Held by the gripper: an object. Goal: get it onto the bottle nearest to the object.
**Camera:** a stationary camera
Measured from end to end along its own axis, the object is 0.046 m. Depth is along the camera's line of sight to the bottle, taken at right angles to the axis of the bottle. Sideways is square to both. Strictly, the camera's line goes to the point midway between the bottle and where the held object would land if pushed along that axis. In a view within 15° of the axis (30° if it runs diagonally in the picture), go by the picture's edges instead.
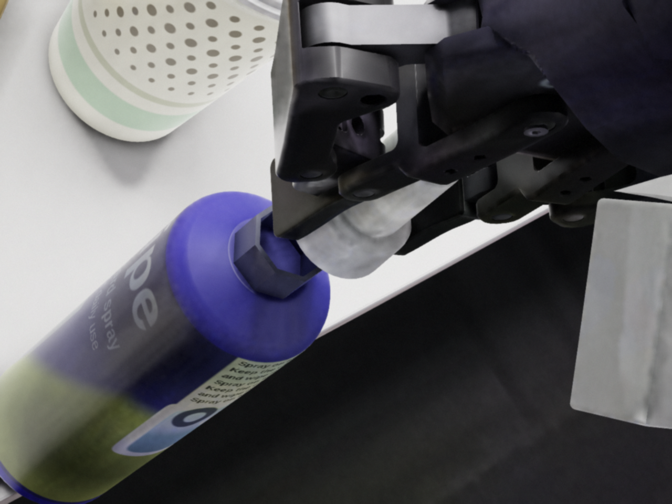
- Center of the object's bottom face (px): [337, 228]
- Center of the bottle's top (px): [291, 241]
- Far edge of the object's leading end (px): [369, 202]
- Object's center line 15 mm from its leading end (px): [367, 204]
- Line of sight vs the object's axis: 41°
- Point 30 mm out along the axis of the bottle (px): [350, 192]
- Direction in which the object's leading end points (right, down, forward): [-0.51, 0.41, 0.76]
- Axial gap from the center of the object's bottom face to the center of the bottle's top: 14.7 mm
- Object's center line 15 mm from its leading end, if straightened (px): [368, 204]
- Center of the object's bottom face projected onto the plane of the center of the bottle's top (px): [309, 252]
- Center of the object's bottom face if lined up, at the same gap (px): [319, 217]
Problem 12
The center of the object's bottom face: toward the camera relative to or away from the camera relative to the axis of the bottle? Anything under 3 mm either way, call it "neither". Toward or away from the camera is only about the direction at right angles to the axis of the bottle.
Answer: neither
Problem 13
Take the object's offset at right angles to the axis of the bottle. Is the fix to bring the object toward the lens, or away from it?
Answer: Toward the lens, 2.3 mm.
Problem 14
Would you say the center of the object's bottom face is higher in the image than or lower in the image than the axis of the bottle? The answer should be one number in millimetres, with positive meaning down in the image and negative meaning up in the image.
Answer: +5.2
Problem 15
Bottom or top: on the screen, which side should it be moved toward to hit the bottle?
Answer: top
